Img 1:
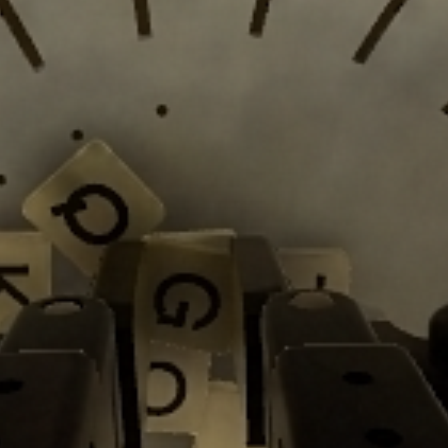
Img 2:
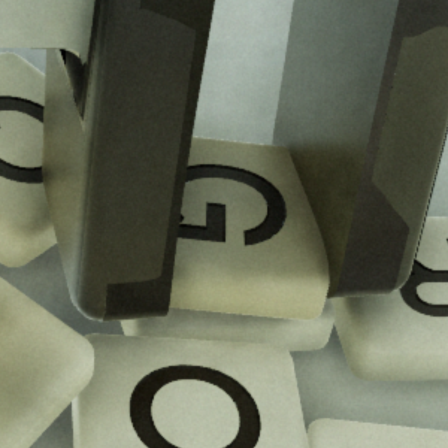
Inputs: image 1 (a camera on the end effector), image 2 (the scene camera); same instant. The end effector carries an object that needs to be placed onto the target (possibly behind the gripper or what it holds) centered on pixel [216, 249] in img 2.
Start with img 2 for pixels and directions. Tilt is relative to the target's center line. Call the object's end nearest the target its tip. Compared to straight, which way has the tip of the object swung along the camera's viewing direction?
Away from the camera
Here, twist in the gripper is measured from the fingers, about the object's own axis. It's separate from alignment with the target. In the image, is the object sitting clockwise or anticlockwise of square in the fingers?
clockwise
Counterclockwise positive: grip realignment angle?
+13°
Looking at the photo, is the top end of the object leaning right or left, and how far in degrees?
Left, 3°
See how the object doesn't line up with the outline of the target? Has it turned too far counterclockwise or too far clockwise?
clockwise
